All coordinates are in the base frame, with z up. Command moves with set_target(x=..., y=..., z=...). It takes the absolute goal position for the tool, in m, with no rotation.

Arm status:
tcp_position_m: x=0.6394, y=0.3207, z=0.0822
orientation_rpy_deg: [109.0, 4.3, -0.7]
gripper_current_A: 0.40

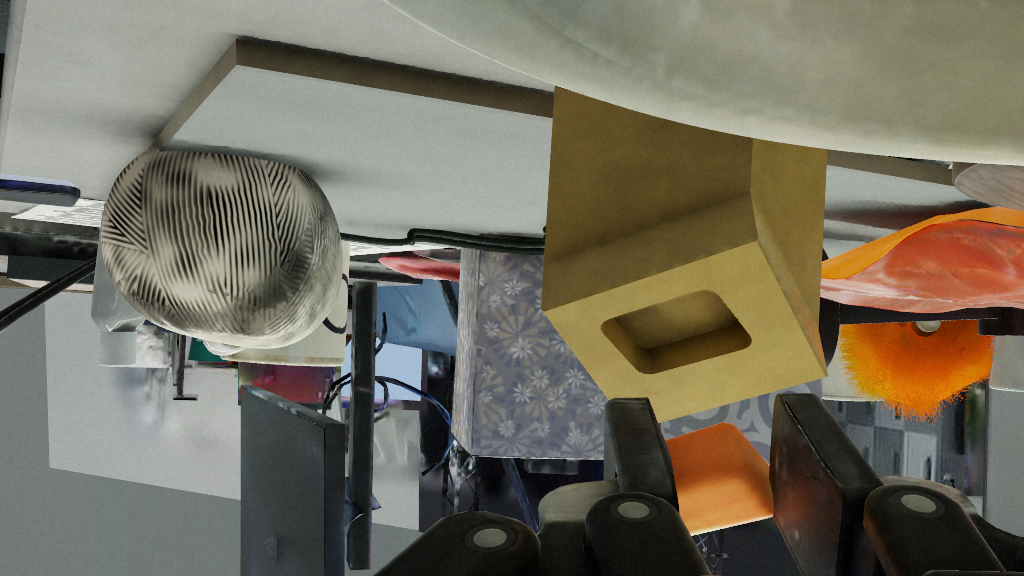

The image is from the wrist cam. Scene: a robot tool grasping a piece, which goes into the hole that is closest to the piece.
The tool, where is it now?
x=0.6394, y=0.3207, z=0.0822
